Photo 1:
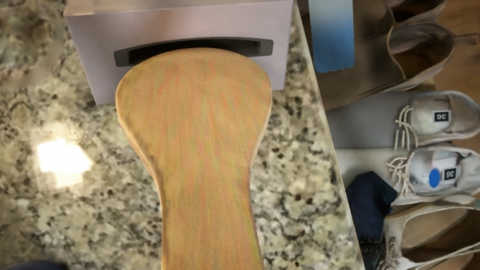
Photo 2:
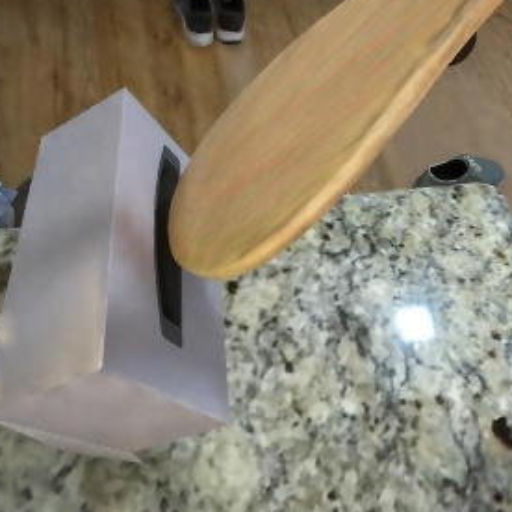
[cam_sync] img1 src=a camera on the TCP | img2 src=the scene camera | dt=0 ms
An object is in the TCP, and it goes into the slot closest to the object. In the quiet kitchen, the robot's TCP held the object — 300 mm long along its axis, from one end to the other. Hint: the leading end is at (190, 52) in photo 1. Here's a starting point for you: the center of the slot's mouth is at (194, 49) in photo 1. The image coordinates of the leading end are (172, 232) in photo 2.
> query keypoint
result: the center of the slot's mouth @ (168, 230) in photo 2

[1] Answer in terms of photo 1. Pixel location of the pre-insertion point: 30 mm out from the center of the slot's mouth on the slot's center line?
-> (197, 91)

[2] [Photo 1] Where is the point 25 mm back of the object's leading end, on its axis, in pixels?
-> (192, 72)

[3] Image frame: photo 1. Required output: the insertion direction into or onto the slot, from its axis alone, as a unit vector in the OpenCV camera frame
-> [-0.12, -0.74, 0.66]

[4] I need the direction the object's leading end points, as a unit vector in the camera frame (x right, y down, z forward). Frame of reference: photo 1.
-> [-0.13, -0.52, 0.84]

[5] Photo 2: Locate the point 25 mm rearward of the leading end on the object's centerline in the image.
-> (225, 186)

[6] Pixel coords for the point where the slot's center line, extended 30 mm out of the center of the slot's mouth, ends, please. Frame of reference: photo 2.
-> (250, 192)

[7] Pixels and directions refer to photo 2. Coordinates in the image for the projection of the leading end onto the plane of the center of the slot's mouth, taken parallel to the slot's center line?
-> (167, 234)

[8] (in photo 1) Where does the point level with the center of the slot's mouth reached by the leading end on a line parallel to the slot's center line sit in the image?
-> (190, 49)

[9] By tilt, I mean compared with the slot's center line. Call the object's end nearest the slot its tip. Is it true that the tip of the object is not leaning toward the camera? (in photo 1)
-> Yes

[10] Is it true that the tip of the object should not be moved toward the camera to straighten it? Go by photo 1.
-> No

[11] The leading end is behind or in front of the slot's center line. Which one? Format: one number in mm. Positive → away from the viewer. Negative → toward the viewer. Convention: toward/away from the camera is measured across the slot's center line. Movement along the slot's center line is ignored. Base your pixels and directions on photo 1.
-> -0.3
